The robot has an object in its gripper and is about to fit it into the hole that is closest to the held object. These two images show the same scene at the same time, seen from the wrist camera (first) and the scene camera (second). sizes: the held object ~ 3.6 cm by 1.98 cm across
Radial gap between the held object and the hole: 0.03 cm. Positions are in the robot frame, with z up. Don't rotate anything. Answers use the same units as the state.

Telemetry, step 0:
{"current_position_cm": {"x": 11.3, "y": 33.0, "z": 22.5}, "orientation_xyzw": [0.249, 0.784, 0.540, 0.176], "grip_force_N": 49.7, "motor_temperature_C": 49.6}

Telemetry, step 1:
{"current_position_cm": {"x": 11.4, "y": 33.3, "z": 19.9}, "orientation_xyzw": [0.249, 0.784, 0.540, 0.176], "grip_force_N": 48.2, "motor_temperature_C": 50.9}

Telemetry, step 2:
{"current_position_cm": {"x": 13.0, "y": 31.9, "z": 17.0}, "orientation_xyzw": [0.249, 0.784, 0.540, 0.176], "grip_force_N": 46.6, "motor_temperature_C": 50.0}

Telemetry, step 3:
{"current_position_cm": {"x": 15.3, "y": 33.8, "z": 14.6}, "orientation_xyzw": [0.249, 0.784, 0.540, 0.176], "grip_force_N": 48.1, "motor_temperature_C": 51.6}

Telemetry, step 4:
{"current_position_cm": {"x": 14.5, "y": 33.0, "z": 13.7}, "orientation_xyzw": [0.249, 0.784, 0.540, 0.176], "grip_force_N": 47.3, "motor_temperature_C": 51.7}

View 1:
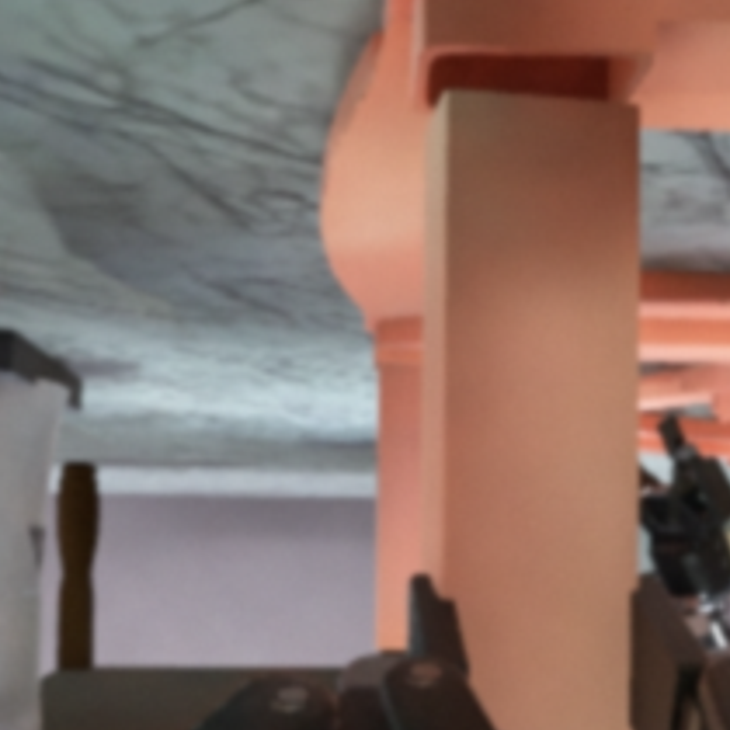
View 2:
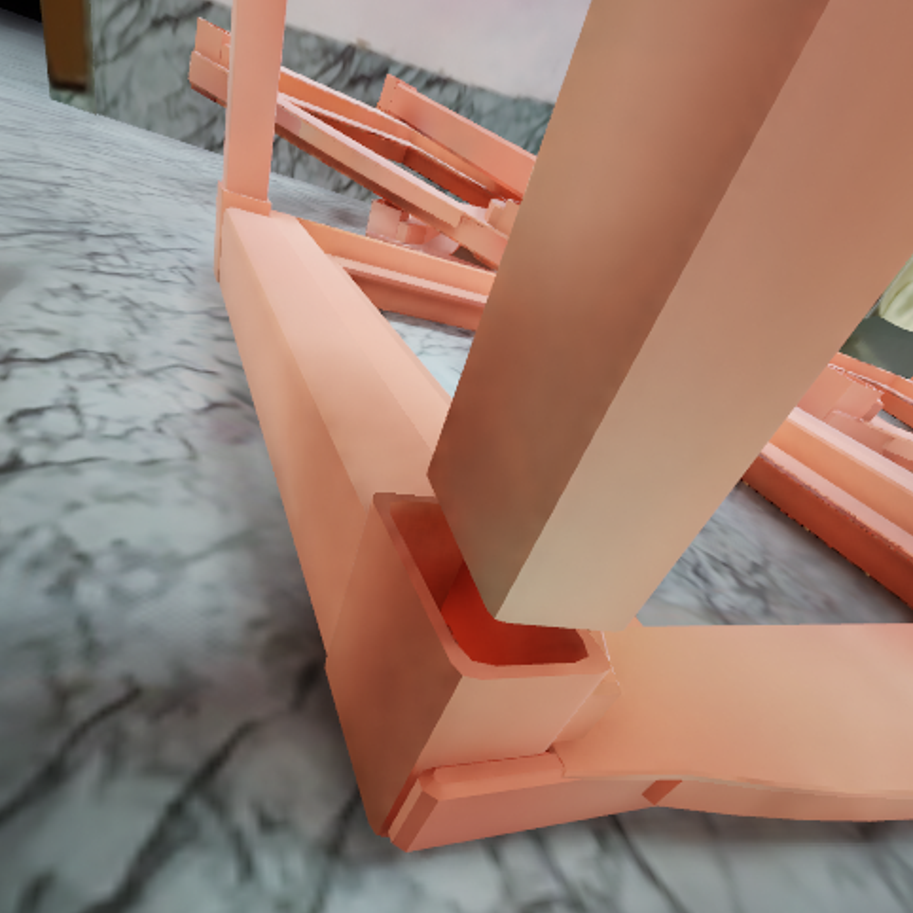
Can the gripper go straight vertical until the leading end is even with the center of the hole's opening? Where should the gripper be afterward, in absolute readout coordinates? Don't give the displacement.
{"x": 14.5, "y": 33.0, "z": 13.2}

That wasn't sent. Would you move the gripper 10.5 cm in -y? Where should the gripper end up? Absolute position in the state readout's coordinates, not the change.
{"x": 14.5, "y": 22.5, "z": 13.7}
